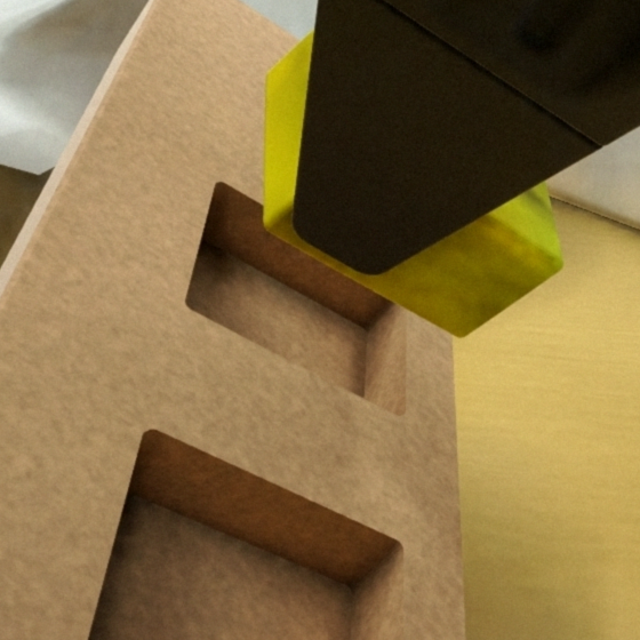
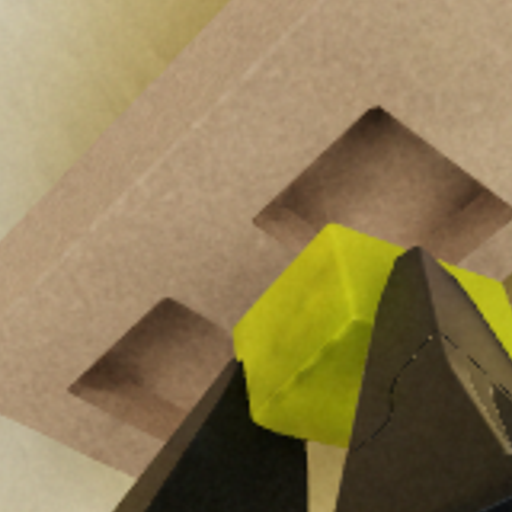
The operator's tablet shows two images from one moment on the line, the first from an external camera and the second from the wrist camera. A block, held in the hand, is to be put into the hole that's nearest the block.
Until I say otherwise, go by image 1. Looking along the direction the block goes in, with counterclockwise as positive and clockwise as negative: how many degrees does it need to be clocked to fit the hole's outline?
-10°
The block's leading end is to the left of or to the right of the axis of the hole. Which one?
Left
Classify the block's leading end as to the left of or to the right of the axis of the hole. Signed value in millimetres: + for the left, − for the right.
1.9
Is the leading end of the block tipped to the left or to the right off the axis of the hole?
Left
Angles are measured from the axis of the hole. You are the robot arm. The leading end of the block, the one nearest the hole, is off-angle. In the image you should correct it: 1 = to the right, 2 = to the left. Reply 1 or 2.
1
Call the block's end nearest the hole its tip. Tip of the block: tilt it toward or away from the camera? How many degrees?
Toward, 3°
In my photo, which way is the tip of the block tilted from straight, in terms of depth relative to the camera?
Away from the camera
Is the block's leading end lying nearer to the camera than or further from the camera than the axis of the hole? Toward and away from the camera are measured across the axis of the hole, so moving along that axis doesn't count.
Nearer
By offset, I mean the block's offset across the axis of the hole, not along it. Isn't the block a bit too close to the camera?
Yes
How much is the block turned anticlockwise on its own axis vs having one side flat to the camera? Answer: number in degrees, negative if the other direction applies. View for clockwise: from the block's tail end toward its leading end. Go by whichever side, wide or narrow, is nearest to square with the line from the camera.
34
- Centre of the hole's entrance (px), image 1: (308, 295)
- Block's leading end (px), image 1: (362, 209)
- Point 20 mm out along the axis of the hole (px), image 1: (392, 198)
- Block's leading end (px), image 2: (365, 303)
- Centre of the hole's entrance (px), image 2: (385, 216)
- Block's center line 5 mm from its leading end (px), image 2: (370, 330)
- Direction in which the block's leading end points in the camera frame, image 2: [-0.11, -0.75, 0.65]
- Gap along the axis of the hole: 18.8 mm
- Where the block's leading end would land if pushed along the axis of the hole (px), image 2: (349, 222)
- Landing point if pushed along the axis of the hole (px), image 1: (282, 303)
